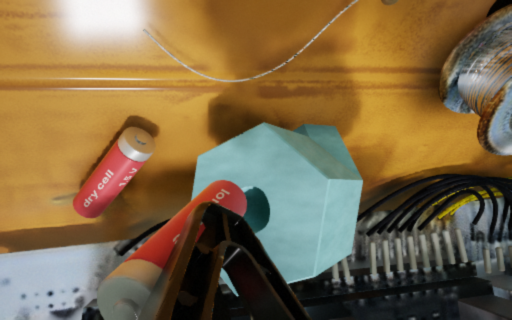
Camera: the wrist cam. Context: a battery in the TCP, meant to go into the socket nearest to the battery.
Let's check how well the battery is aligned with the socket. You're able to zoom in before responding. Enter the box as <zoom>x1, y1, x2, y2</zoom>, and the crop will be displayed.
<zoom>30, 0, 340, 310</zoom>
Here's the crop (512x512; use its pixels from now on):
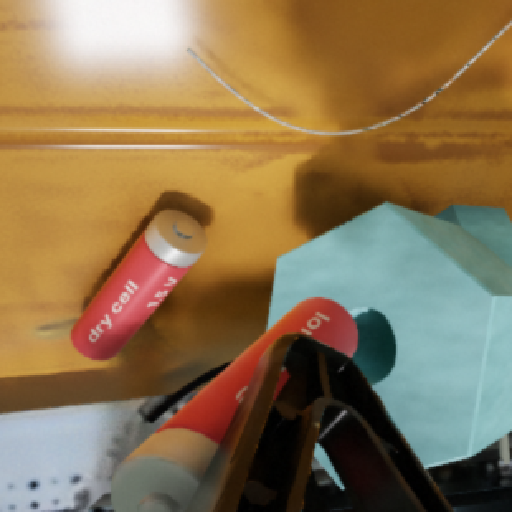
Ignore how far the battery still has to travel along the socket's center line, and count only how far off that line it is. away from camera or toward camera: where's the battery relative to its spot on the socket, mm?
away from camera, 0.8 mm
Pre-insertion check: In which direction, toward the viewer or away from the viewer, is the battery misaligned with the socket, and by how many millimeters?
Away from the viewer, 0.8 mm
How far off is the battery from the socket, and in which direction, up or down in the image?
3.8 mm up
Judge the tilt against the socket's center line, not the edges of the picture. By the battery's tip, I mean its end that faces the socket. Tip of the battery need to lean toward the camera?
Yes
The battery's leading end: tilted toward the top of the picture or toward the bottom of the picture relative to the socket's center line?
up
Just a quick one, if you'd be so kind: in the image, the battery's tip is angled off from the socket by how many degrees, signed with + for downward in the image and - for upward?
-22.0°
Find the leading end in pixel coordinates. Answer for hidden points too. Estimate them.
(324, 330)
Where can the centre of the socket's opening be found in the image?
(362, 346)
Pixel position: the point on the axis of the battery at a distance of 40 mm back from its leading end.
(213, 456)
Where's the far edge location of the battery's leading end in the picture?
(290, 336)
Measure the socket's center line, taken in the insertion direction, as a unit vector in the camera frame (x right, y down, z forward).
[0.50, 0.06, 0.86]
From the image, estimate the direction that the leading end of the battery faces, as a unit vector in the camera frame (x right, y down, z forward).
[0.27, -0.29, 0.92]
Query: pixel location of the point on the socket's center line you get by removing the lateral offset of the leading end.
(329, 350)
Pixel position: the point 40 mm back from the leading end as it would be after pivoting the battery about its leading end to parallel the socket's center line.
(146, 342)
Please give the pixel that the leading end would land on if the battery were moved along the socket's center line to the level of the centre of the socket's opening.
(357, 328)
